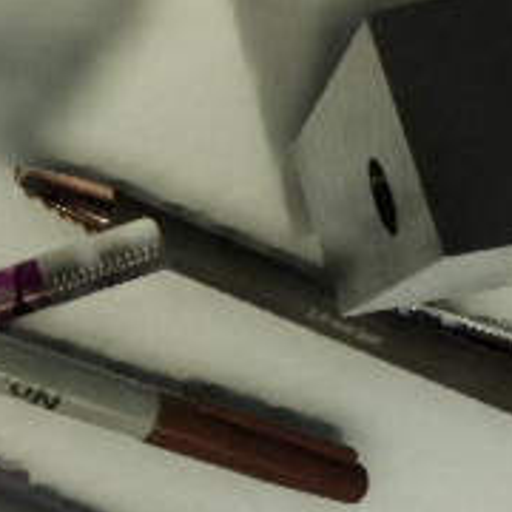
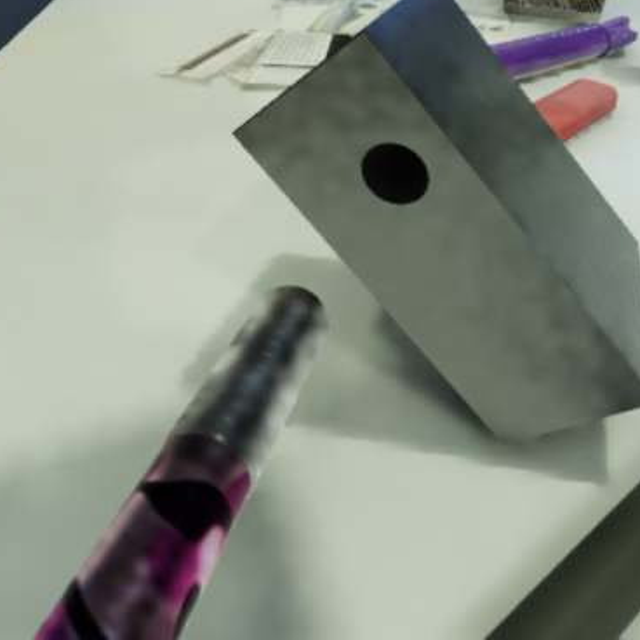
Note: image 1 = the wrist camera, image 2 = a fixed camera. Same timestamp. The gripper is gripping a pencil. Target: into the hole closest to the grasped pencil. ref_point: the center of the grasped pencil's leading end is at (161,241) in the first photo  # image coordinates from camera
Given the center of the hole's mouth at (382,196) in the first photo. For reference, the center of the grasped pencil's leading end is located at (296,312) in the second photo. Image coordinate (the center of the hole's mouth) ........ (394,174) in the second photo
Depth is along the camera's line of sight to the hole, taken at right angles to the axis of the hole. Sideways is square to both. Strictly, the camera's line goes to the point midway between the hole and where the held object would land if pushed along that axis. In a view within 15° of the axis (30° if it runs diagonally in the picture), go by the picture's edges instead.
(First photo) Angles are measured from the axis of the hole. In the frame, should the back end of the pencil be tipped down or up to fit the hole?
up

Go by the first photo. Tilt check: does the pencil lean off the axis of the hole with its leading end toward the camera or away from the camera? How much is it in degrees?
Away, 2°

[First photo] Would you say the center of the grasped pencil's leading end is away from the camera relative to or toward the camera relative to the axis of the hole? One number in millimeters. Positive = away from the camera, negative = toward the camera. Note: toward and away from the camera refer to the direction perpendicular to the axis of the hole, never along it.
-2

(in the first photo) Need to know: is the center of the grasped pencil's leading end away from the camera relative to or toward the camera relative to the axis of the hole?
Toward
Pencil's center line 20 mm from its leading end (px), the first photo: (35,284)
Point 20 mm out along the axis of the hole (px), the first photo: (243,224)
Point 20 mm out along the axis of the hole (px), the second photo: (348,253)
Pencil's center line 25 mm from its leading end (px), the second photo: (151,563)
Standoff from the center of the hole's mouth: 32 mm
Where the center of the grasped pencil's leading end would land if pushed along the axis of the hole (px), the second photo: (389,164)
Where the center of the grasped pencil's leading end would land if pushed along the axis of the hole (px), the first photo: (385,196)
